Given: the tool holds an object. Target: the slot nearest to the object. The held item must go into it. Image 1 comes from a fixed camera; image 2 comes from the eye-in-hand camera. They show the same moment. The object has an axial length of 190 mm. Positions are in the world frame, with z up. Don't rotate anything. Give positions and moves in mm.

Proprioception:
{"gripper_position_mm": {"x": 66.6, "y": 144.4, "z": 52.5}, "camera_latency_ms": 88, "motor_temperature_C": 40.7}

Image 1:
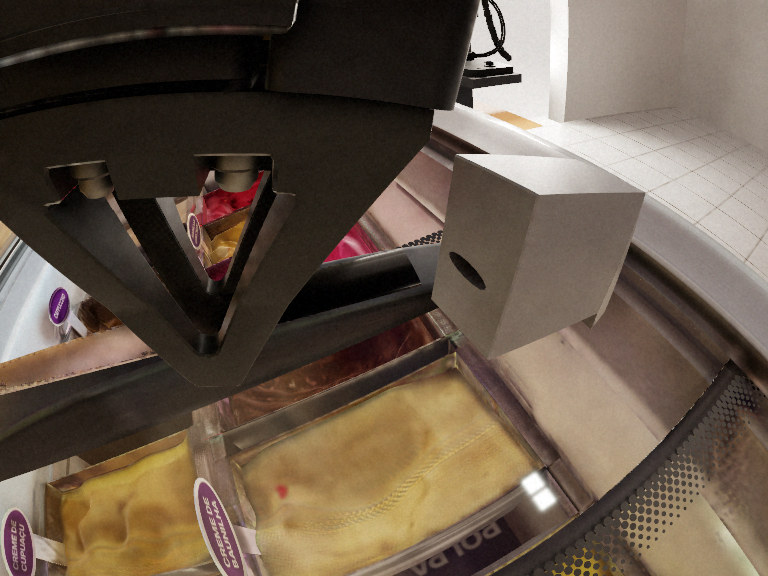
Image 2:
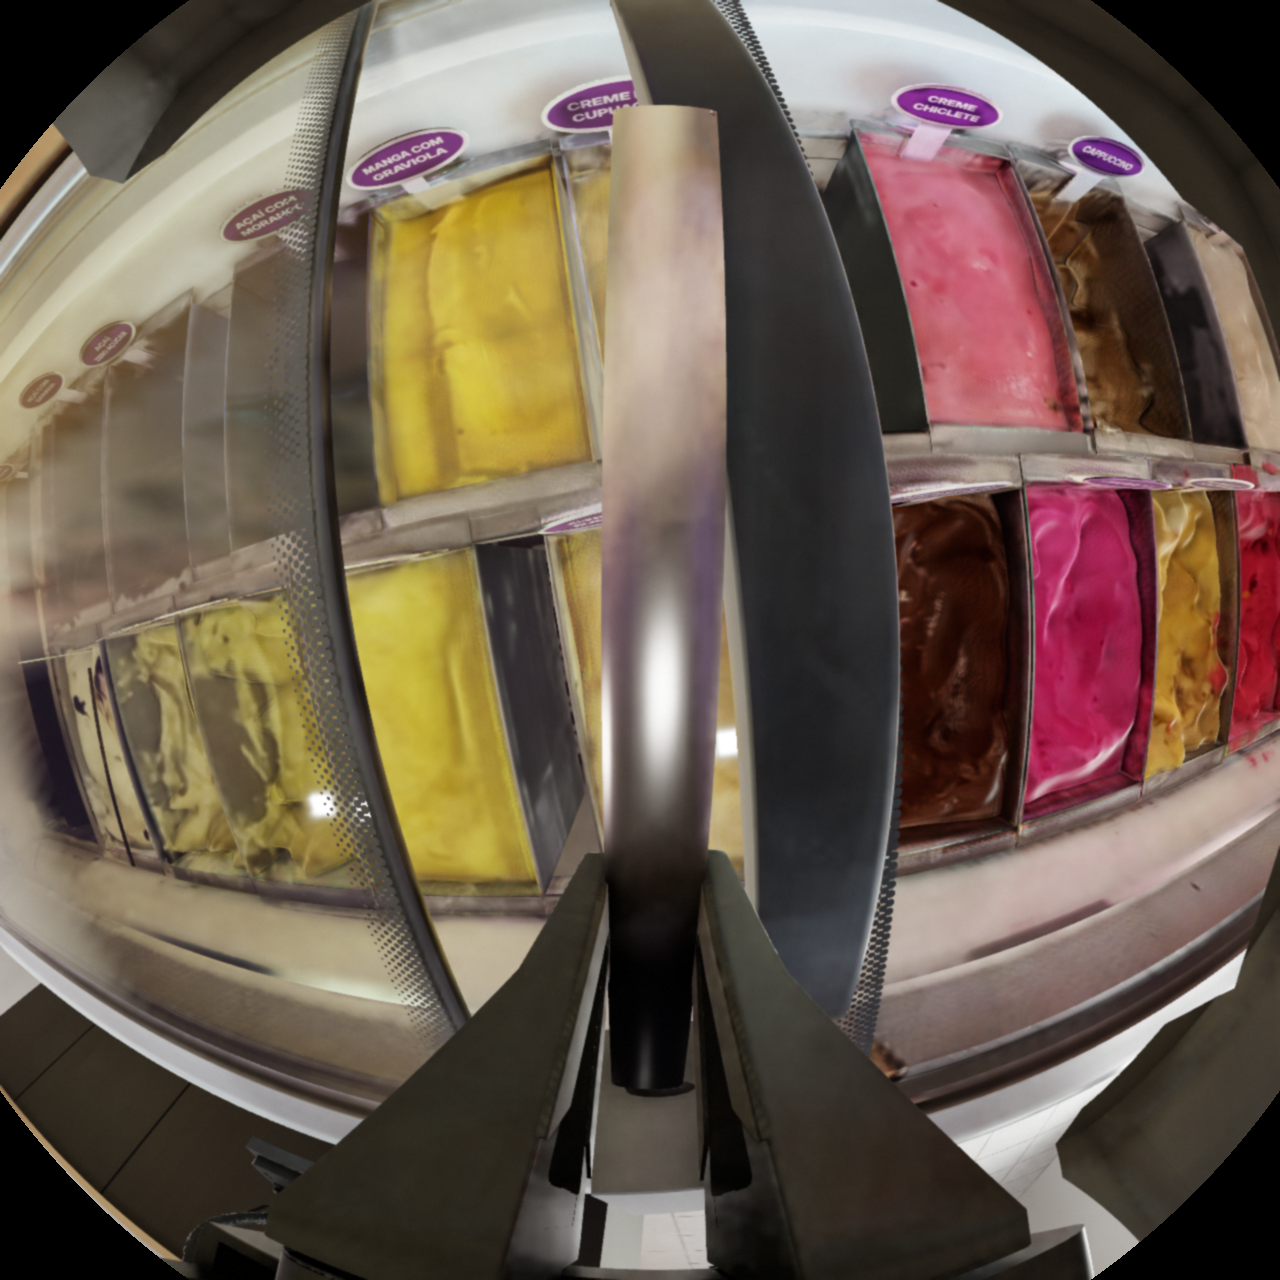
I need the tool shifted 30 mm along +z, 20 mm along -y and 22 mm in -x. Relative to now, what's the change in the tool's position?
{"x": -22.0, "y": -20.0, "z": 30.0}
